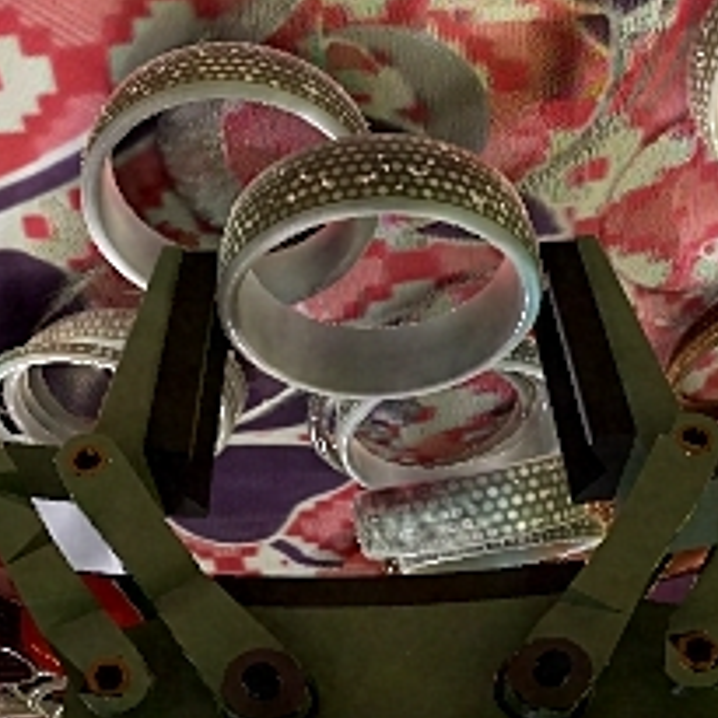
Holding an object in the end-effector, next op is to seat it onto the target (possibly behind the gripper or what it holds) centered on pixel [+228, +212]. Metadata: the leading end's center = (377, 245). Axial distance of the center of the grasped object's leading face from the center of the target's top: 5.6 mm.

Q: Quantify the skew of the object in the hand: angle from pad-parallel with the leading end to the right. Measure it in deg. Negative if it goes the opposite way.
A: 0
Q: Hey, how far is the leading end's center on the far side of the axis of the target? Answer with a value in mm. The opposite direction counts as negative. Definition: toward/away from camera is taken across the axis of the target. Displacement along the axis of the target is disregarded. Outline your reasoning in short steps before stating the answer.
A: Leading end at (377, 245), target at (228, 212)
Gap along the axis ≈ 5.6 mm
Pushed straight on, it lands at (374, 228)
Its miss has a component of 20.8 px further from the camera
Scale that way ≈ 3.55 px/mm
Offset = 20.8 / 3.55 = 5.9 mm
=> 5.9
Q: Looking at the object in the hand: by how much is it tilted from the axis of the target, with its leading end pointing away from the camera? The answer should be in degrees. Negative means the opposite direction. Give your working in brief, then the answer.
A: If it were straight, the object would be seen about 42° from end-on
It's seen about 48° from end-on
Its rear end leans 48 - 42 = 6° further from the camera, so its leading end points nearer to the camera
=> -6
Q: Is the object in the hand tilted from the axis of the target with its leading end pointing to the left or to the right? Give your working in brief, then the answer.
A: Leading end at (377, 245)
10 mm back along its center line: (378, 281)
If it were straight, that would be at (381, 278)
The difference has a component of 2.9 px to the left
At about 4.91 px/mm, that's 2.9 / 4.91 = 0.6 mm
Its rear end leans asin(0.6 / 10) = 3° that way, so its leading end points to the right
=> right
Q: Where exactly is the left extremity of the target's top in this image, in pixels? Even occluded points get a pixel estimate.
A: (80, 212)
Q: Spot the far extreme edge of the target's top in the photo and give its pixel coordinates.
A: (239, 317)
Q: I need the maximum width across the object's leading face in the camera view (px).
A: 302
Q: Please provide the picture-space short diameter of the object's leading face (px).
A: 205
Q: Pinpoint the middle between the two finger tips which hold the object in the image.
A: (379, 261)
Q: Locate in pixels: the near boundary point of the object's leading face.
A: (381, 129)
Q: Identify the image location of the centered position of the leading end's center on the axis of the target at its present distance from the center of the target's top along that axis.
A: (227, 229)
